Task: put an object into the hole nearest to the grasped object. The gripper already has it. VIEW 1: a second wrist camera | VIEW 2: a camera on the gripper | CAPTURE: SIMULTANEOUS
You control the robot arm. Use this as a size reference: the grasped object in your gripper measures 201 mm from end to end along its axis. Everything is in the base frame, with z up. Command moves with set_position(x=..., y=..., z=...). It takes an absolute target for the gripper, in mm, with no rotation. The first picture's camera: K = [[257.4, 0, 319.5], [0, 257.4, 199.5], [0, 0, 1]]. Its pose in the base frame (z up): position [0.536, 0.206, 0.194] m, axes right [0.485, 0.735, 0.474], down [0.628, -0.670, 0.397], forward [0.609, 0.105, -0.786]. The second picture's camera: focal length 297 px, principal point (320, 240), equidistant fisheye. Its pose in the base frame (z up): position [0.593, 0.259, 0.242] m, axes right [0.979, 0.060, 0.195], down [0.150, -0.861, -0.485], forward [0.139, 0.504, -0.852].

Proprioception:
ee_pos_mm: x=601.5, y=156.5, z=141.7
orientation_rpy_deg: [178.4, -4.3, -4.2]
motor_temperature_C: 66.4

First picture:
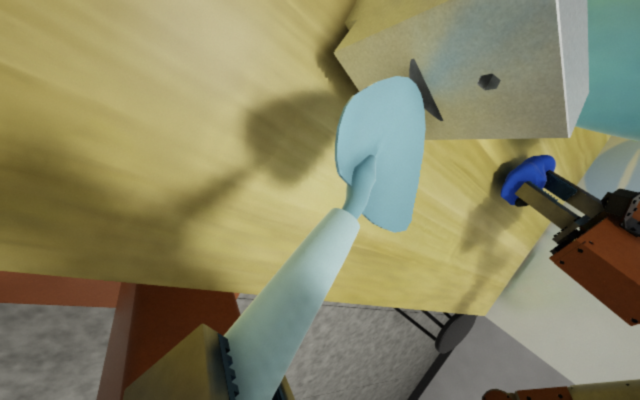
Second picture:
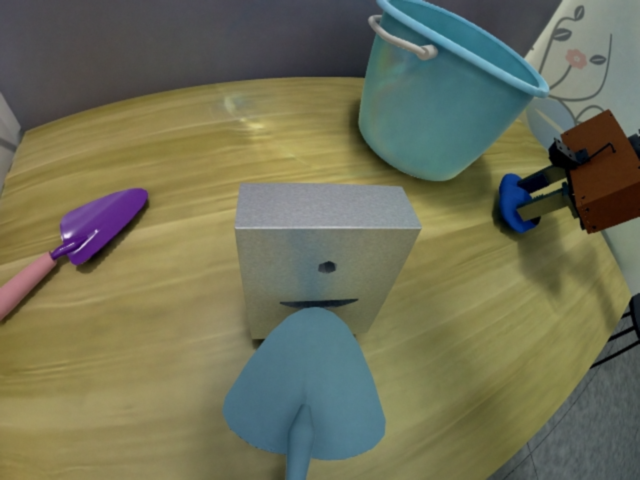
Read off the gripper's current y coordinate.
156.5
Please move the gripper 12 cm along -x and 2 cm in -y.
set_position(x=481.5, y=136.5, z=141.7)
